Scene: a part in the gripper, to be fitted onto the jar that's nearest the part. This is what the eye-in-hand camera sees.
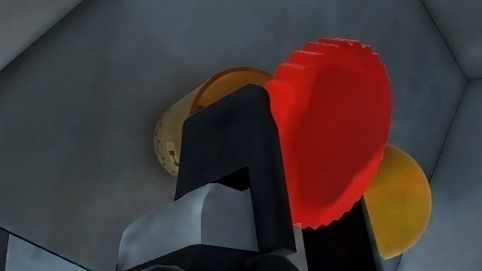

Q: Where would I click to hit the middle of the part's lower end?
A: (320, 132)

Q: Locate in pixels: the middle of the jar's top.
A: (253, 132)

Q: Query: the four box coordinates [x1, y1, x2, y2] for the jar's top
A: [188, 67, 305, 198]

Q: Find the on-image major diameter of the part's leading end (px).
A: 187 px

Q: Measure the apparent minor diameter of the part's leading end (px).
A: 117 px

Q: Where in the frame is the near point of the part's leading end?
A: (246, 148)

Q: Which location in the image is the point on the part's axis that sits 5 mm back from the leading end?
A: (334, 137)

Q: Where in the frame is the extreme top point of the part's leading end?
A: (333, 37)

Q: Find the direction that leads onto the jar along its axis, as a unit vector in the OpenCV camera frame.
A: [-0.64, 0.04, 0.77]

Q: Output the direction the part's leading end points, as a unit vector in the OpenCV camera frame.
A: [-0.74, -0.27, 0.62]

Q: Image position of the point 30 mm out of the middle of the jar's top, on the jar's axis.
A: (309, 124)

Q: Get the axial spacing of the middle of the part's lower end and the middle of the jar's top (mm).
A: 32 mm

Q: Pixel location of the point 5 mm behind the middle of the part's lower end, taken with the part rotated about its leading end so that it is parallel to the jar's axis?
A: (332, 131)

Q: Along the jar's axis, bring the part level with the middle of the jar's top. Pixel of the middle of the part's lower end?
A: (258, 139)

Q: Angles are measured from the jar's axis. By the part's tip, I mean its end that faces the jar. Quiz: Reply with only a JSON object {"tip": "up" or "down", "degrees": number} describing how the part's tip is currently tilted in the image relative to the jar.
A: {"tip": "up", "degrees": 19}

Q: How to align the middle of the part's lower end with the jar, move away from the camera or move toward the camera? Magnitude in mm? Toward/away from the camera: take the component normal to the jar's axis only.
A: Toward, 2 mm

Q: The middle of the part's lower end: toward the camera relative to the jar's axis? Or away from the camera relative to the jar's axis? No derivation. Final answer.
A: Away

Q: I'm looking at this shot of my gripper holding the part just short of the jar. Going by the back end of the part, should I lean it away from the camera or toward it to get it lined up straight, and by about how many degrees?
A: Toward the camera, 8°

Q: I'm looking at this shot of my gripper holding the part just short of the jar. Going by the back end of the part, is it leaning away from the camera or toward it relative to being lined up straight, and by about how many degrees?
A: Away from the camera, 8°
